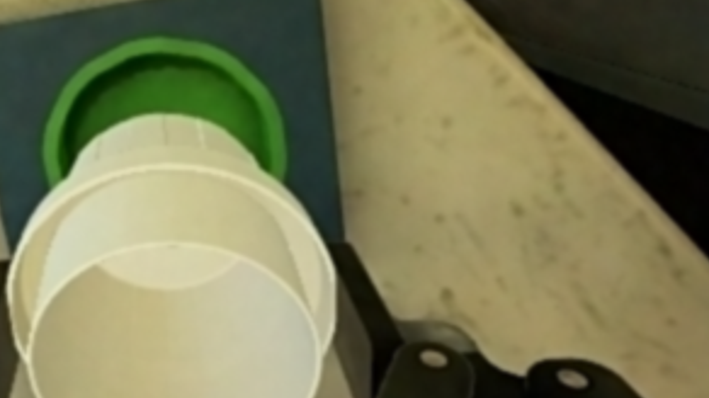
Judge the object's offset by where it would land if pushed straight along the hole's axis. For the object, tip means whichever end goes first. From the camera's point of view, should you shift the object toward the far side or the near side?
The near side
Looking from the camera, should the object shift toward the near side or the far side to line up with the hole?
Near side
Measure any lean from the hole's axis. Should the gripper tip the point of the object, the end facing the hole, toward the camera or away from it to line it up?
Away from it
